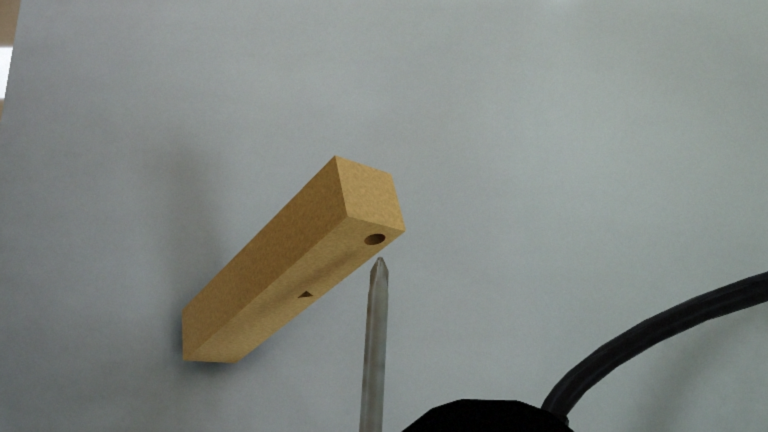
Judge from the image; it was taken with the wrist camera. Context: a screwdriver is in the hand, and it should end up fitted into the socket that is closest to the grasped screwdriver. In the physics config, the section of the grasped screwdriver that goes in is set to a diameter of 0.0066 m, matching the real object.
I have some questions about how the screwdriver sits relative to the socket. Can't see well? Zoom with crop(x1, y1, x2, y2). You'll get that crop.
crop(320, 200, 490, 370)
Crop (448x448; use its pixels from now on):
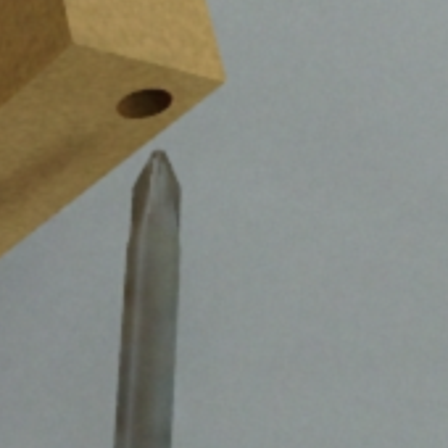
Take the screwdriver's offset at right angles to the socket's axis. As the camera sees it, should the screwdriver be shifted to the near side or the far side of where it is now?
the far side
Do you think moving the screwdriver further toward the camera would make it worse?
Yes
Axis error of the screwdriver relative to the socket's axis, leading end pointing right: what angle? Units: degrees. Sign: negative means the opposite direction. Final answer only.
15
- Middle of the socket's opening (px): x=144, y=103
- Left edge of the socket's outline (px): x=116, y=110
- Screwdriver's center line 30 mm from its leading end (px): x=145, y=385
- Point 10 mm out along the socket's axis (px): x=159, y=171
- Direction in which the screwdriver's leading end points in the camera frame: [0.05, -0.86, 0.50]
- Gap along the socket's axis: 8.4 mm
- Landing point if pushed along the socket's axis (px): x=146, y=96
